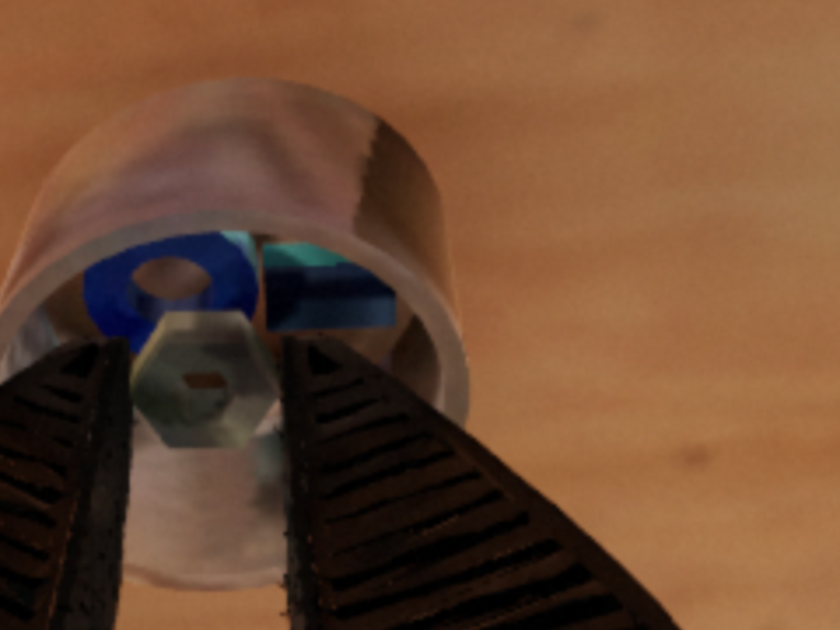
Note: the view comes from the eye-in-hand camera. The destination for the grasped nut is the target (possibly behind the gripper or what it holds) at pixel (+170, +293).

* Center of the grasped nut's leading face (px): [205, 364]
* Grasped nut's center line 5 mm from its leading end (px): [203, 397]
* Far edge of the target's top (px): [169, 361]
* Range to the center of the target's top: 18.5 cm
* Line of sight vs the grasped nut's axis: 35°
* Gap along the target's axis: 7.0 mm
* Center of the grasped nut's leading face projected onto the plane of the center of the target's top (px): [206, 315]
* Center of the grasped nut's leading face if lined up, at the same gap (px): [169, 341]
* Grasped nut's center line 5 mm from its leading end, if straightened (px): [205, 401]
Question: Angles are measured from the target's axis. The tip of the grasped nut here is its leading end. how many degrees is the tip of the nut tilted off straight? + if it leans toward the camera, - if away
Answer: -5°
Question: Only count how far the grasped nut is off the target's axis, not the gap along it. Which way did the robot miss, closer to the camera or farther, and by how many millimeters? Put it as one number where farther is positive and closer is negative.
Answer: +2.4 mm
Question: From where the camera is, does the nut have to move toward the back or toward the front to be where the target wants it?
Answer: front
